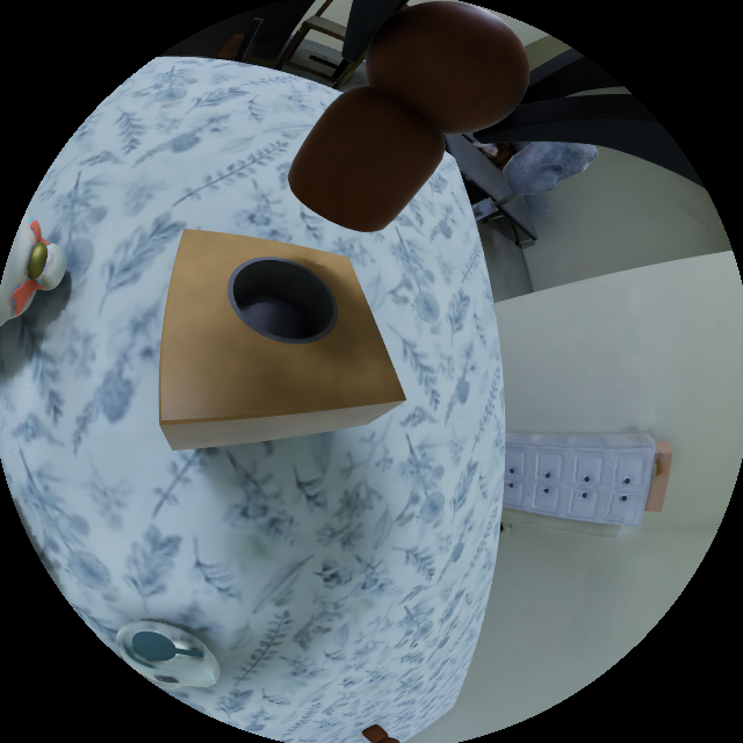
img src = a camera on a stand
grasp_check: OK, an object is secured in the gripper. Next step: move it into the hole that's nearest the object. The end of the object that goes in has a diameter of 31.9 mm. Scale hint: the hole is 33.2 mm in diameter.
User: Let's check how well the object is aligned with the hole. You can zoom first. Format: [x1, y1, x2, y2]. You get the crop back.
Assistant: [150, 0, 600, 450]
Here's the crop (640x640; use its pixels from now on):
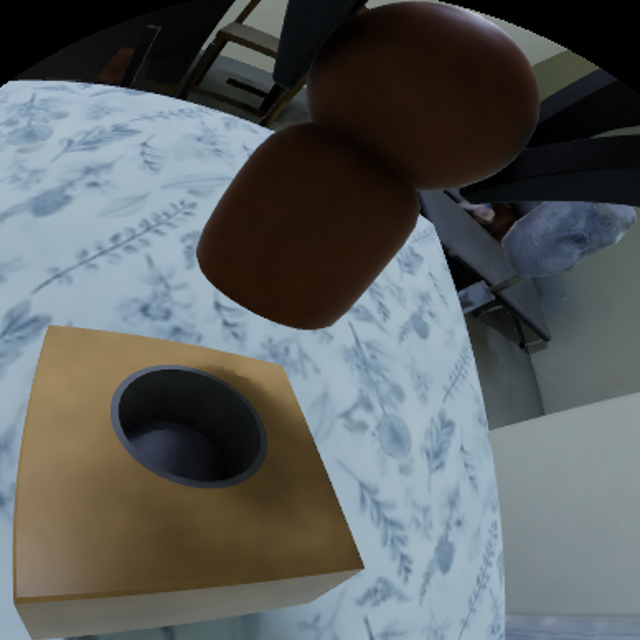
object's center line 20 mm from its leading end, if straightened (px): [322, 202]
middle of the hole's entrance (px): [193, 418]
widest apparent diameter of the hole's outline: 149 px
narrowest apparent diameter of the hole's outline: 103 px

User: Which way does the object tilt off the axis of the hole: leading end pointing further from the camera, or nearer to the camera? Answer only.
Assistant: further

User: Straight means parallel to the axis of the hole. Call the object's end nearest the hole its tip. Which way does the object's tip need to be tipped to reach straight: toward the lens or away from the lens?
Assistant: Toward the lens, by 2°.
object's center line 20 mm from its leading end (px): [324, 203]
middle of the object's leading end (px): [265, 285]

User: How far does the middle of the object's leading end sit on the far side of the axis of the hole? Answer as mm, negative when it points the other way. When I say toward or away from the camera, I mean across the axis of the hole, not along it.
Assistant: 11

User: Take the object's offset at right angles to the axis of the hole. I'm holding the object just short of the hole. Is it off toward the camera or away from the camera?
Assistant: It's off away from the camera.

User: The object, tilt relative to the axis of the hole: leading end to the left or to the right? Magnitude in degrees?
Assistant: 1 deg left

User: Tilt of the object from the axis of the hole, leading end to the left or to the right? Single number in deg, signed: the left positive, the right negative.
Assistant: 1
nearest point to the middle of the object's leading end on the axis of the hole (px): [256, 303]
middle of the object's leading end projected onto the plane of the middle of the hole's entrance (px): [205, 391]
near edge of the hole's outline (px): [168, 472]
